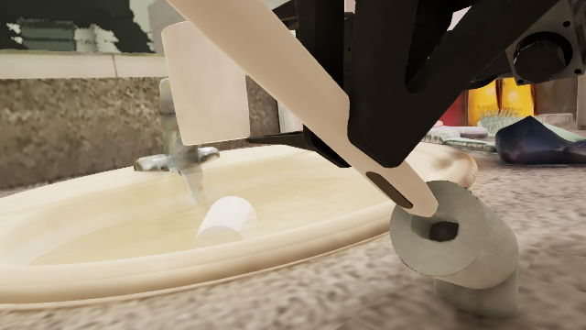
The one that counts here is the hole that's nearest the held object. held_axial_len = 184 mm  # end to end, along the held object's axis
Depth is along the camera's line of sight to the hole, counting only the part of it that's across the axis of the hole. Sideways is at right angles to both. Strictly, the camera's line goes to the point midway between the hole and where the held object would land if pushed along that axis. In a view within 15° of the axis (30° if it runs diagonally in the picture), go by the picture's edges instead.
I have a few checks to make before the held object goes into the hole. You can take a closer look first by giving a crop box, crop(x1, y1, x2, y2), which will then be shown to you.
crop(360, 120, 520, 280)
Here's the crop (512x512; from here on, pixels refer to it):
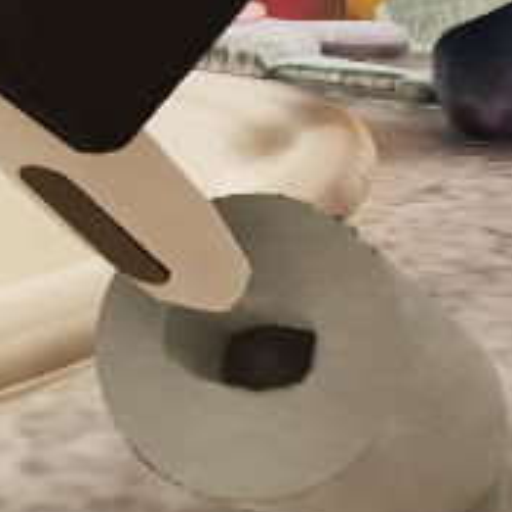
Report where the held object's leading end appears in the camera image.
x=214, y=294
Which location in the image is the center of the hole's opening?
x=235, y=339
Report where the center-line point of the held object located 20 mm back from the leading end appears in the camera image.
x=89, y=171
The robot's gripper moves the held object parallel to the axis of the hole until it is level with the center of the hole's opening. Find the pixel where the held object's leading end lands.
x=245, y=313
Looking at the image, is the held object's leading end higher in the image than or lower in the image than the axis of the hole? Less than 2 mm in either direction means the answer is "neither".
higher
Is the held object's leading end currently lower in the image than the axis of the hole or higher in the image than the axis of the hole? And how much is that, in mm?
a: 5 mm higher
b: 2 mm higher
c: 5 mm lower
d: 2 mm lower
b
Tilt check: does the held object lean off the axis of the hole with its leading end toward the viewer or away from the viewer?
toward
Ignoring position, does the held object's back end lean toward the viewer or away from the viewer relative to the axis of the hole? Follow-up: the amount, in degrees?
away, 13°
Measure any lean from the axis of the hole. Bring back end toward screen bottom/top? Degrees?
Toward screen bottom, 9°
